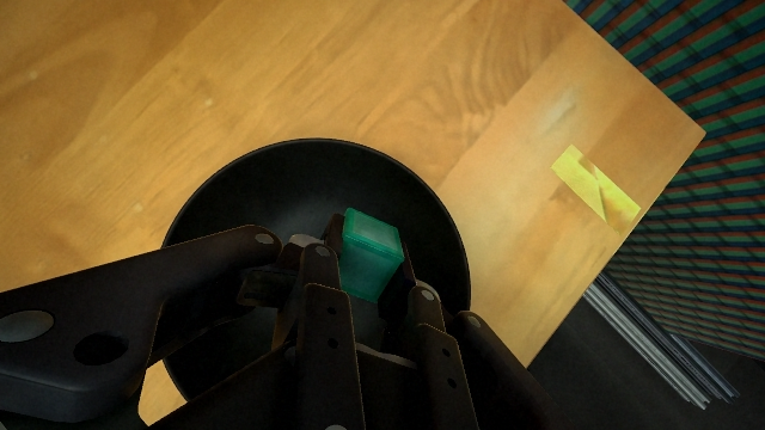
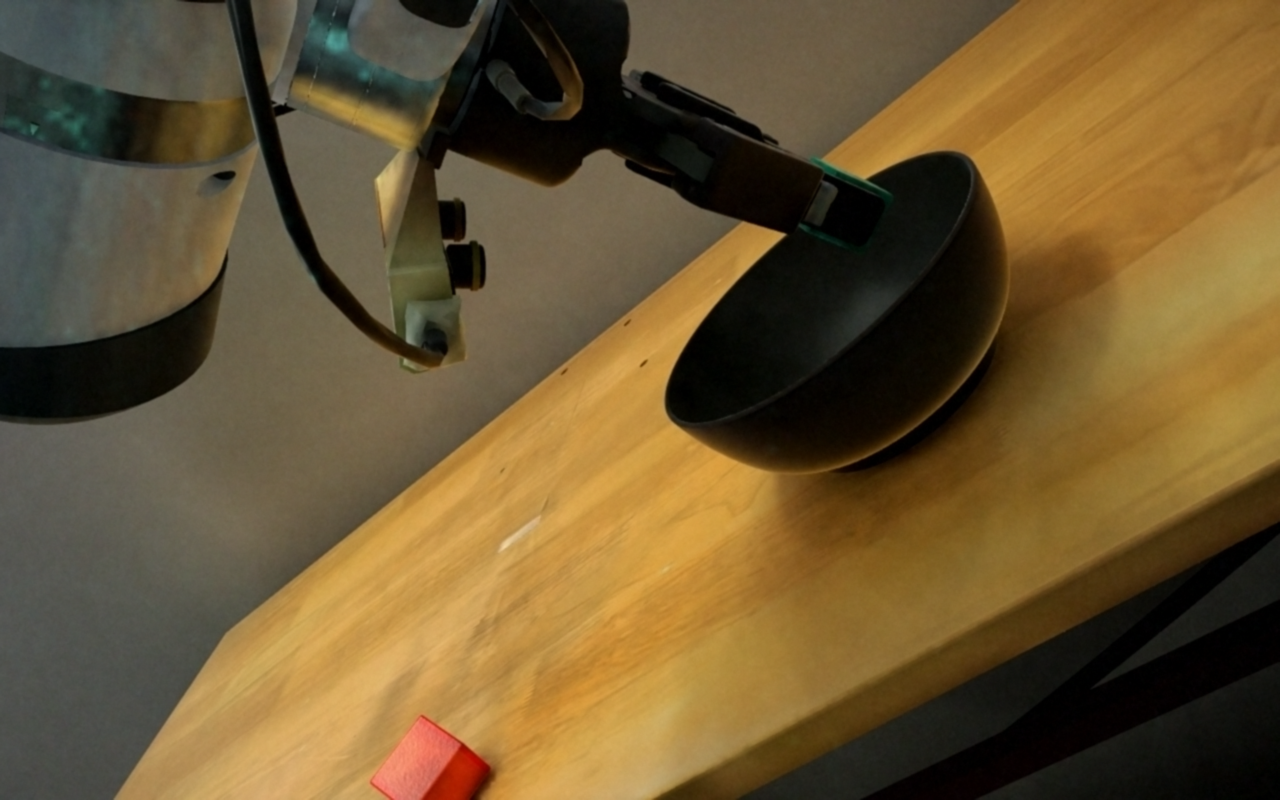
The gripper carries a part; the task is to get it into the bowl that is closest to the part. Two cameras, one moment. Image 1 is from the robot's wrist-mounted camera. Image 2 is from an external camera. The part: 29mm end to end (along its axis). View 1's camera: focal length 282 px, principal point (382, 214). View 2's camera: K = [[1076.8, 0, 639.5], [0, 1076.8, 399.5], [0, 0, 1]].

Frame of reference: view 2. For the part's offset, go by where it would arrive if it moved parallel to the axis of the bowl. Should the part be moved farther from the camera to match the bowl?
Yes

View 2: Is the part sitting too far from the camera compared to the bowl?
No

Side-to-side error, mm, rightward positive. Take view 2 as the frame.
37 mm

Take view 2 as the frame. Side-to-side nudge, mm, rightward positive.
-37 mm

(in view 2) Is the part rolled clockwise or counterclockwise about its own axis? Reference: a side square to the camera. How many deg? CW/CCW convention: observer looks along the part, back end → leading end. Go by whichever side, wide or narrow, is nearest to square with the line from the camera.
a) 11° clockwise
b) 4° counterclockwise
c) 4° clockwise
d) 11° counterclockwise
c

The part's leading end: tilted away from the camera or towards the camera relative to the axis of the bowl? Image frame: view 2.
away

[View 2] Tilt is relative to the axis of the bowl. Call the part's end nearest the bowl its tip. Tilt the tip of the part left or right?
Left
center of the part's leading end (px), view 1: (362, 238)
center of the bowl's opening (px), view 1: (317, 292)
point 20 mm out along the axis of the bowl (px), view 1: (311, 301)
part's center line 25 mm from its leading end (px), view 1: (361, 265)
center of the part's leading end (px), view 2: (865, 217)
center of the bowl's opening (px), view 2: (807, 284)
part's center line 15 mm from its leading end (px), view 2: (836, 205)
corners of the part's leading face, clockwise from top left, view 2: (866, 180), (895, 196), (864, 256), (837, 237)
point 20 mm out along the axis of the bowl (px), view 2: (779, 252)
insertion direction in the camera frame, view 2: [0.67, 0.68, 0.29]
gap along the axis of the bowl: 8 mm
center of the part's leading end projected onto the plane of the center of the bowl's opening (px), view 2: (877, 231)
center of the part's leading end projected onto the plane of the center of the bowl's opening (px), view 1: (362, 238)

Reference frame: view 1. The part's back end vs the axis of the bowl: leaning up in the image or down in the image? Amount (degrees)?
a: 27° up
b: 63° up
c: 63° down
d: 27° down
d
